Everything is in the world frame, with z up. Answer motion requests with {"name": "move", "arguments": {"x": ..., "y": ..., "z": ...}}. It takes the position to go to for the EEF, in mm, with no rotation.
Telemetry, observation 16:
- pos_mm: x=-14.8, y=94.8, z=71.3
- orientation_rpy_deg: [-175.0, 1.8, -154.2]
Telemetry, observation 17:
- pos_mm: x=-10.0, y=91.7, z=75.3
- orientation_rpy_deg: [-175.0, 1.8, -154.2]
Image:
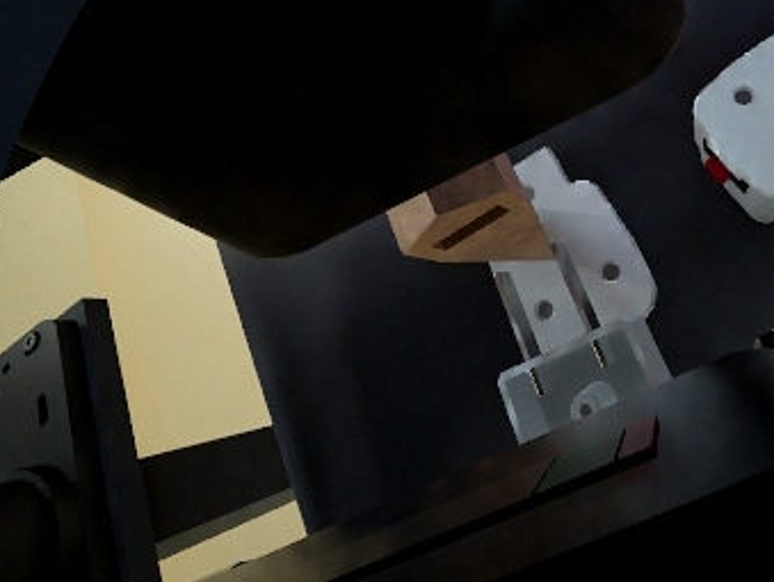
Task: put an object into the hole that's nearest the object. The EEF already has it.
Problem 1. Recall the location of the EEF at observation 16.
x=-14.8, y=94.8, z=71.3
